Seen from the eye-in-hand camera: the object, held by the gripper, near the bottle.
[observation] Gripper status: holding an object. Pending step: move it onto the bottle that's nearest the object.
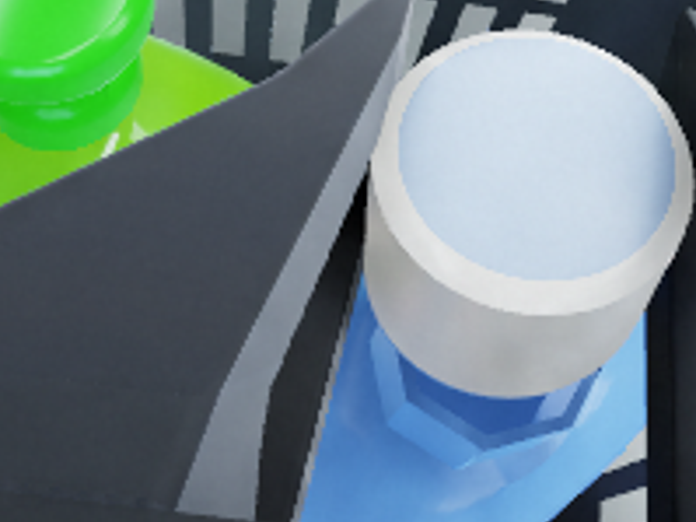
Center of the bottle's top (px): [502, 328]
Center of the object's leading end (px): [506, 259]
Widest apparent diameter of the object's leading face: 285 px
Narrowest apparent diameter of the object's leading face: 260 px
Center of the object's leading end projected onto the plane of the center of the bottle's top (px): [496, 271]
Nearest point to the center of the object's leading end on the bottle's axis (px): [512, 318]
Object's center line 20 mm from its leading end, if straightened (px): [553, 202]

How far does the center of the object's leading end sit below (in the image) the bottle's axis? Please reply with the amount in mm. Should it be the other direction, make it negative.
-6

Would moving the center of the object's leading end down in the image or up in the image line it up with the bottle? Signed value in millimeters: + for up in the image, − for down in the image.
-6

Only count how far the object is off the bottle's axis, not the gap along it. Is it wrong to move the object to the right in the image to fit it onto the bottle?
No

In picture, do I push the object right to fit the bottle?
Yes

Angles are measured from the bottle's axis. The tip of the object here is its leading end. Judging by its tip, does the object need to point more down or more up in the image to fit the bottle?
up

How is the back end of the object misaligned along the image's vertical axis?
Tilted up

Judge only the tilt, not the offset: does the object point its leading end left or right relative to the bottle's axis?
Right

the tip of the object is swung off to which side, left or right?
right
